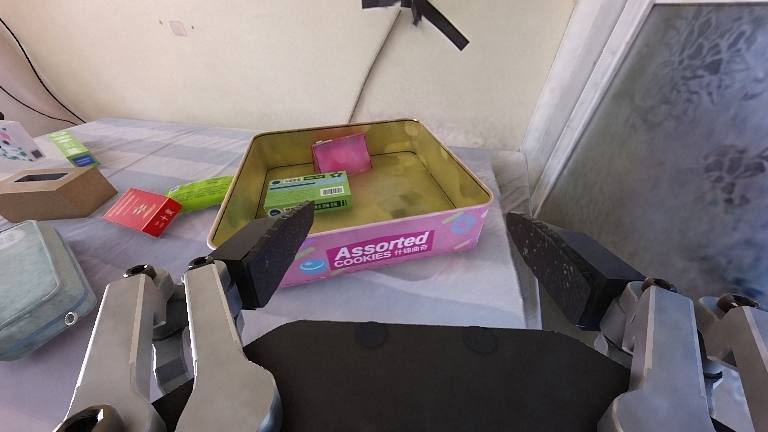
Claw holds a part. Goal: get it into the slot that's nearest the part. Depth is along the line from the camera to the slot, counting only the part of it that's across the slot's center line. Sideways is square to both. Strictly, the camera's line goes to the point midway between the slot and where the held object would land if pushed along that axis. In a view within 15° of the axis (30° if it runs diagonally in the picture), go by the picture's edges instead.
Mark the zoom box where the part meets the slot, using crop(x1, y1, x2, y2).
crop(0, 130, 110, 240)
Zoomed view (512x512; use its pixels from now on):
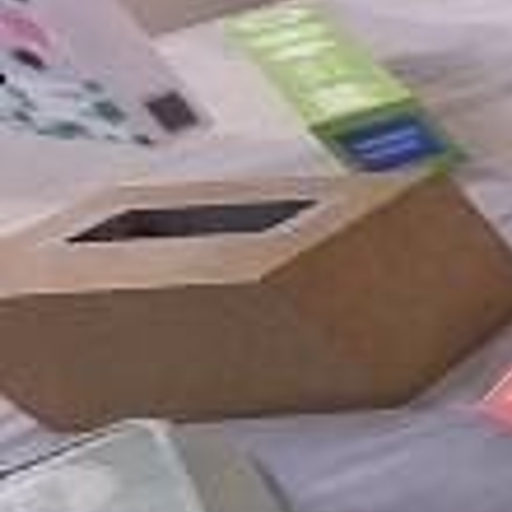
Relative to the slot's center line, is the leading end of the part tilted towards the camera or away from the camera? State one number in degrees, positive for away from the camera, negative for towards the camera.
7
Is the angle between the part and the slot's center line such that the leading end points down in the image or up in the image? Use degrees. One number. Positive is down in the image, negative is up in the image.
6
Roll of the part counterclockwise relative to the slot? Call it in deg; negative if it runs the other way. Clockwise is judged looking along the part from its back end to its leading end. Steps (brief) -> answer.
Across its leading end, its midline runs from [52, 141] to [119, 115]
Matched to the slot, that would run from [55, 142] to [116, 115]
So it's rolled about 5° clockwise
Final answer: -5
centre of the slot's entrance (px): [194, 220]
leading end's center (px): [86, 128]
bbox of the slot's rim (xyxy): [56, 198, 325, 244]
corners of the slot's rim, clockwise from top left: [56, 244], [124, 209], [325, 198], [266, 232]
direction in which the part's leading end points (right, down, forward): [-0.14, 0.76, 0.63]
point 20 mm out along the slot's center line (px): [131, 163]
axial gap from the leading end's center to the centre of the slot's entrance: 31.1 mm
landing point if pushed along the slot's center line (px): [185, 219]
